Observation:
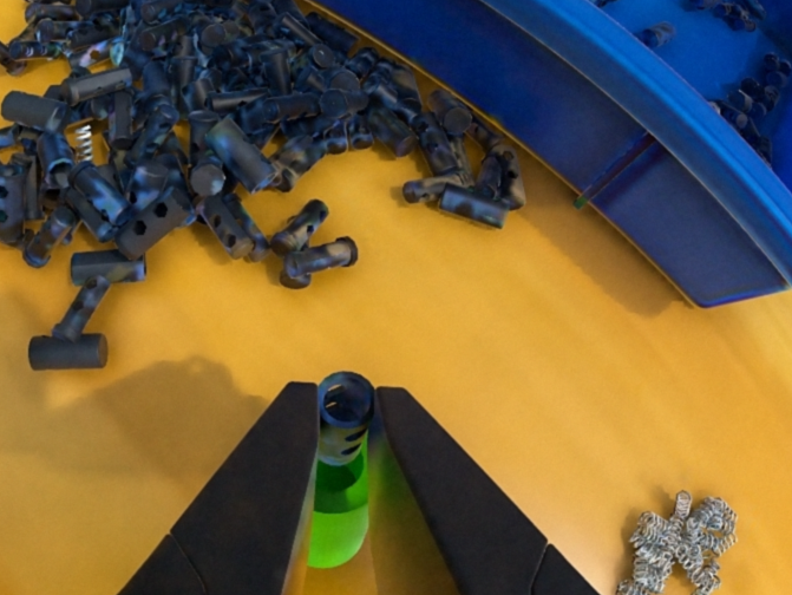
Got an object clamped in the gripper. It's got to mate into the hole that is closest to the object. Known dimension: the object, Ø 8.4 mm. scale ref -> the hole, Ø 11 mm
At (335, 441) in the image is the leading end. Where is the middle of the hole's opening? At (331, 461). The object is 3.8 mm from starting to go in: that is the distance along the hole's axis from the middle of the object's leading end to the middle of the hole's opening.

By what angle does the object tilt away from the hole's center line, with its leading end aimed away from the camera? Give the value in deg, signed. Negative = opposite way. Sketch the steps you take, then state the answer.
If it were straight, the object would be seen about 28° from end-on
It's seen about 19° from end-on
Its tail end leans 28 - 19 = 9° toward the camera, so its leading end points away from the camera
=> 9
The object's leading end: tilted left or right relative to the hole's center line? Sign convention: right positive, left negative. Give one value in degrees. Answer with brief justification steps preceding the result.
Leading end at (335, 441)
10 mm back along its center line: (341, 420)
If it were straight, that would be at (340, 410)
The difference has a component of 2.2 px right
At about 6.74 px/mm, that's 2.2 / 6.74 = 0.3 mm
Its tail end leans asin(0.3 / 10) = 2° that way, so its leading end points left
=> -2
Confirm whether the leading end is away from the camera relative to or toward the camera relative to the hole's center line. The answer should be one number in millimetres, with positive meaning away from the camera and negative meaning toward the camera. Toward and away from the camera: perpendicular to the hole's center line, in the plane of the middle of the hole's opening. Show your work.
Leading end at (335, 441), hole at (331, 461)
Gap along the axis ≈ 3.8 mm
Pushed straight in, it lands at (334, 452)
Its miss has a component of 9.7 px away from the camera
Scale that way ≈ 5.28 px/mm
Offset = 9.7 / 5.28 = 1.8 mm
=> 1.8
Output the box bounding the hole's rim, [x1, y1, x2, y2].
[298, 432, 363, 491]
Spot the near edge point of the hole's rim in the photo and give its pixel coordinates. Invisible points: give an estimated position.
(327, 491)
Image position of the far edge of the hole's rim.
(335, 433)
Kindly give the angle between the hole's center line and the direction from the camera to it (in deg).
26
